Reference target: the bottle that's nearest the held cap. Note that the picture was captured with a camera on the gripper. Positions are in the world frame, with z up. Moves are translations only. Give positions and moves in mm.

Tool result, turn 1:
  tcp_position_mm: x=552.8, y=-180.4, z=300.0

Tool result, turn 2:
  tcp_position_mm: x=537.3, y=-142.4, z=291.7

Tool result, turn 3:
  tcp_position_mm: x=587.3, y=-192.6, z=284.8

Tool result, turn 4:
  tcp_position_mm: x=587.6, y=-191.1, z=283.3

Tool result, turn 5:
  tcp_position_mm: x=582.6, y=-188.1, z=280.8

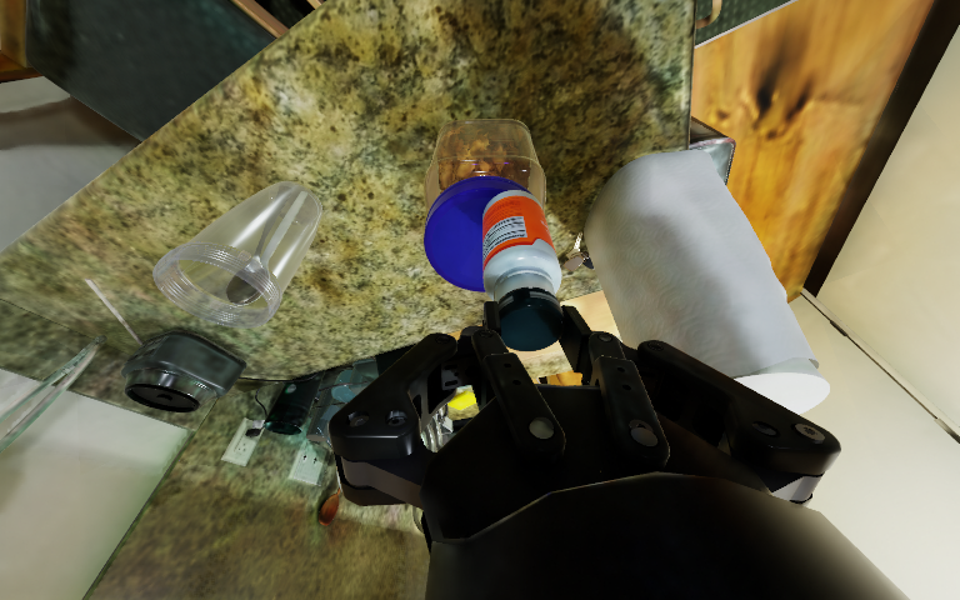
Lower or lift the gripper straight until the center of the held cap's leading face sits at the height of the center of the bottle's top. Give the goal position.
x=582.6, y=-188.1, z=278.1
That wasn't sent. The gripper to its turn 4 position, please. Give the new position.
x=587.6, y=-191.1, z=283.3
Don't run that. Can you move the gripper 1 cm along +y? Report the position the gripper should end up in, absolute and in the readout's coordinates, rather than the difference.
x=582.6, y=-178.1, z=280.8
